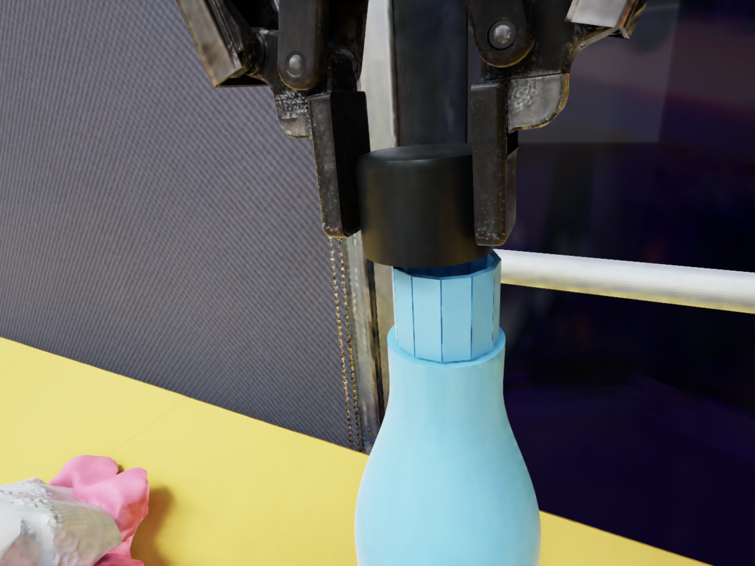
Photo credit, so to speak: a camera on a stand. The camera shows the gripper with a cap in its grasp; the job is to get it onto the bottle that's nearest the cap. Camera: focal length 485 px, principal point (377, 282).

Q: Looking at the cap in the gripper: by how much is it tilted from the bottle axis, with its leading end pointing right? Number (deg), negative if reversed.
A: +1
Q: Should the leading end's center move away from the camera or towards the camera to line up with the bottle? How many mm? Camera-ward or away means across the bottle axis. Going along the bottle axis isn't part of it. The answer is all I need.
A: 1 mm away
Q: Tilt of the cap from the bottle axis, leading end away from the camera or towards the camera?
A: towards
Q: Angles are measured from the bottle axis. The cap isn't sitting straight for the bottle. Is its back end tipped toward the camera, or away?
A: Away
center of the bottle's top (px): (444, 258)
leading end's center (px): (427, 248)
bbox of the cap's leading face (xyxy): [362, 232, 494, 268]
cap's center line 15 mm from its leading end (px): (425, 196)
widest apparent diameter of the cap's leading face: 131 px
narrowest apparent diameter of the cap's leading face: 35 px
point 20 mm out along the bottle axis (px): (444, 190)
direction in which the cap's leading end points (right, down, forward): [0.07, 0.94, 0.33]
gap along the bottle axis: 4 mm
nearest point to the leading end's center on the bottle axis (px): (444, 246)
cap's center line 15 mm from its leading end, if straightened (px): (426, 196)
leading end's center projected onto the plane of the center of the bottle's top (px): (427, 259)
